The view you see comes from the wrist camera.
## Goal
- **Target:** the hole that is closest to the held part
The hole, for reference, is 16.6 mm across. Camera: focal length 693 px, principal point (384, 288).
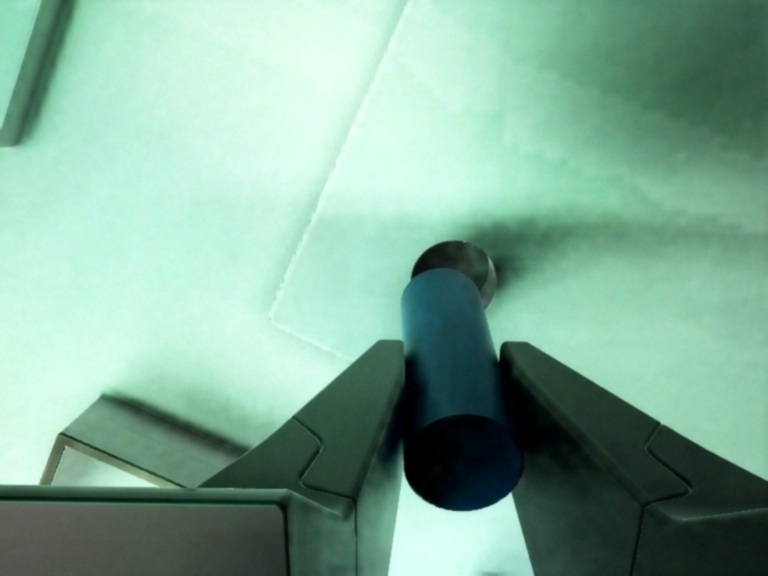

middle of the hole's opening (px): (453, 282)
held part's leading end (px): (440, 304)
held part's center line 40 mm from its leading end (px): (458, 425)
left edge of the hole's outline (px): (410, 281)
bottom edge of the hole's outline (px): (452, 323)
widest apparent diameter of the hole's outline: 85 px
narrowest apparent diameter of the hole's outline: 81 px
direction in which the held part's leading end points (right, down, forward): [0.01, -0.41, 0.91]
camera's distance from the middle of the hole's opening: 13.8 cm
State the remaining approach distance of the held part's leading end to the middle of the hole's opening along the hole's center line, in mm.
Hard to tell when looking along the axis: probably 0 to 14 mm. A look from the side would settle it.
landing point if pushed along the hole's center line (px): (439, 298)
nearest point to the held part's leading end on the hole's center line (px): (454, 287)
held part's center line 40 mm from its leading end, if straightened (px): (450, 382)
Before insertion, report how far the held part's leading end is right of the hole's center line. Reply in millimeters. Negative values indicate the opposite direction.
-2.6
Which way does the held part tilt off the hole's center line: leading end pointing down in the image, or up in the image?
up
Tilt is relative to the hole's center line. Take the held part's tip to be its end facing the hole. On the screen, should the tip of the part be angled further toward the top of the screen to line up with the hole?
No
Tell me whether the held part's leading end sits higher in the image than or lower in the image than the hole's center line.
lower
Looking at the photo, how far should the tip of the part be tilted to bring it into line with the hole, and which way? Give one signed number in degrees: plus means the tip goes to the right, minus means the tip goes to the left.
2°
